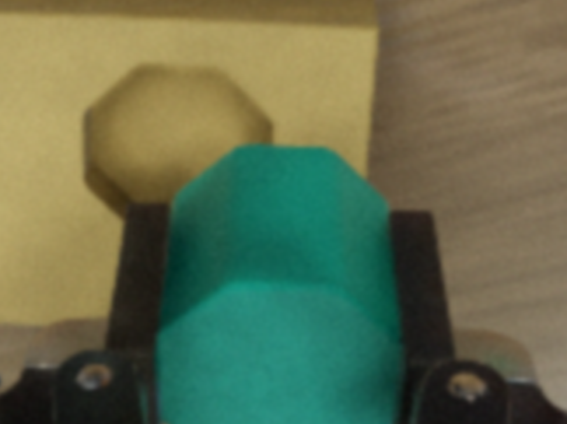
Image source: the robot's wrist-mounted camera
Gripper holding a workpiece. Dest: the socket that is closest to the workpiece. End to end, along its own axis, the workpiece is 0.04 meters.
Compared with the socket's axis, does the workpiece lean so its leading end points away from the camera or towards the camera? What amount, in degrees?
Towards, 6.4°
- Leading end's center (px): (278, 234)
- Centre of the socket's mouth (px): (176, 153)
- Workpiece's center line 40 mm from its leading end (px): (276, 382)
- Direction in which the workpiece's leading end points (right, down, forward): [0.04, -0.56, 0.83]
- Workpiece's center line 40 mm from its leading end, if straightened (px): (273, 357)
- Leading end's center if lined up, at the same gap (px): (158, 228)
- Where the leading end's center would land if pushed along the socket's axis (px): (282, 158)
